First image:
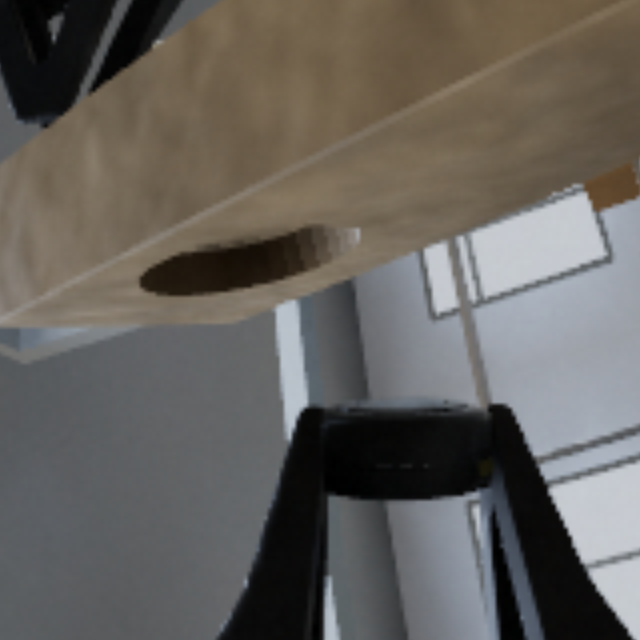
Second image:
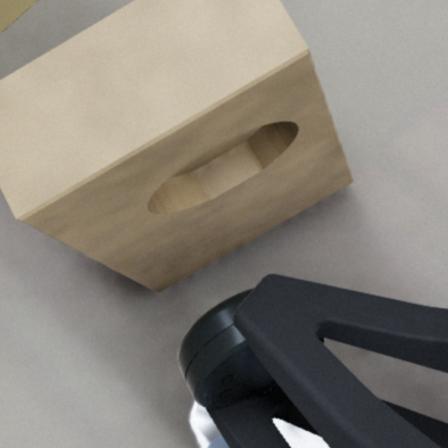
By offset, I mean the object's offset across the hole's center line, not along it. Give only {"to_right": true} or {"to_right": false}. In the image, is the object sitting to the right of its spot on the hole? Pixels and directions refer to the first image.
{"to_right": true}
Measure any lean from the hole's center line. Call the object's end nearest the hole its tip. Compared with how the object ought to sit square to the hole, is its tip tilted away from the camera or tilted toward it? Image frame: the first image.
Toward it
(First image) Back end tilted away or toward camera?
away
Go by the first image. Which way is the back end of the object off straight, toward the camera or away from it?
Away from the camera, by 8°.
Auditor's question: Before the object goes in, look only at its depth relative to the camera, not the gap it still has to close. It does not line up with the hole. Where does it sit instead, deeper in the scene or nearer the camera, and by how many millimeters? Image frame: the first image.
Deeper in the scene, 4.5 mm
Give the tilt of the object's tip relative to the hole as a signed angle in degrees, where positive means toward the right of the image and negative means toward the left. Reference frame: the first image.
+14°
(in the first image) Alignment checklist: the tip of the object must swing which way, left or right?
left
